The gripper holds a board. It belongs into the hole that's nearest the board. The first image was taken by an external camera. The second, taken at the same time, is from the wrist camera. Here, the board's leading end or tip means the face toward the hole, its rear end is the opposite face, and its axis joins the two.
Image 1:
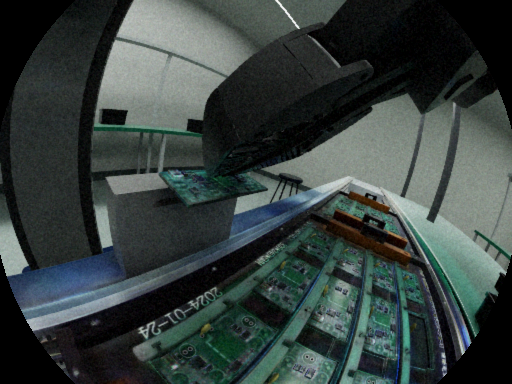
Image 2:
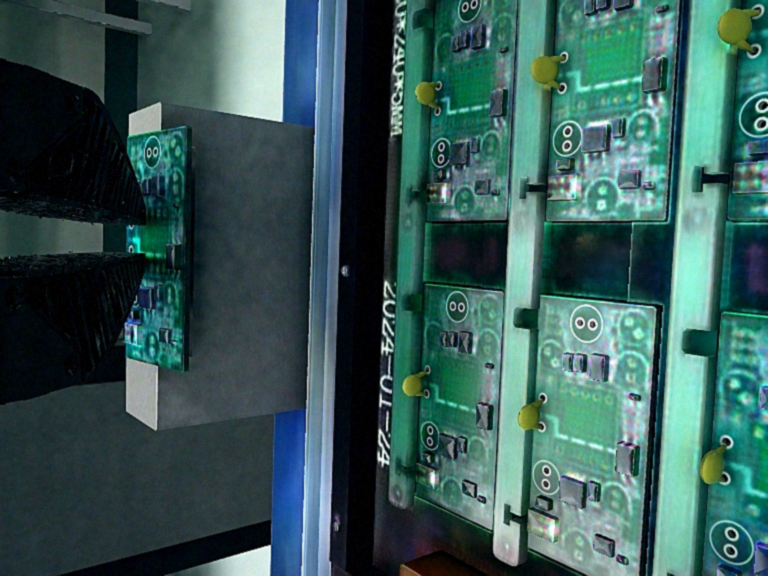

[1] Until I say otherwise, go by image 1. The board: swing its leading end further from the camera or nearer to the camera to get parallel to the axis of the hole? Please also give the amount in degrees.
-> 5° further
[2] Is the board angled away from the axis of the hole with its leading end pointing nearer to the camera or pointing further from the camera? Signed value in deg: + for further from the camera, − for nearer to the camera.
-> -5
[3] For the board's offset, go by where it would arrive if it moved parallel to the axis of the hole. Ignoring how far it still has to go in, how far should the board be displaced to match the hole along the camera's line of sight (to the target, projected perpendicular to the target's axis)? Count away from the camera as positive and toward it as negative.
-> +7.8 mm
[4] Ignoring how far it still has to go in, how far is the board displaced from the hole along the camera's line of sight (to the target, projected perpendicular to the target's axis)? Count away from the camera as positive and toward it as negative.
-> -7.8 mm
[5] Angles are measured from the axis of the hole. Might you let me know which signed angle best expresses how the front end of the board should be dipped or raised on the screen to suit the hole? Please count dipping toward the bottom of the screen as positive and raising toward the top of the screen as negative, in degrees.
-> +9°
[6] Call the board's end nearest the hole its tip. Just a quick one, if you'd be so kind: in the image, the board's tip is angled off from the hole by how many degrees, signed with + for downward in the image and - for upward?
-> -9°
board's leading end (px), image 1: (204, 169)
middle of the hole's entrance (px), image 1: (197, 196)
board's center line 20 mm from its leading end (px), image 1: (224, 184)
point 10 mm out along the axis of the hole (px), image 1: (206, 202)
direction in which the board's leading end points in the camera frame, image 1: [-0.75, -0.51, 0.43]
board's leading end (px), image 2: (126, 248)
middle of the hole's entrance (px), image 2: (186, 252)
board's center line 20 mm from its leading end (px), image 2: (161, 249)
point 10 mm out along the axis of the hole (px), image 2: (199, 253)
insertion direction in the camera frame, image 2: [-0.63, -0.07, 0.78]
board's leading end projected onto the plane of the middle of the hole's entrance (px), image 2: (124, 247)
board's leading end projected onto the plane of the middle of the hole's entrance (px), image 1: (202, 168)
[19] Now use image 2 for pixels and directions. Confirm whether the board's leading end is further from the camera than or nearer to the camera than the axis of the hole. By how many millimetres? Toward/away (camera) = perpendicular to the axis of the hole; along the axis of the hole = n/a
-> 19.7 mm nearer
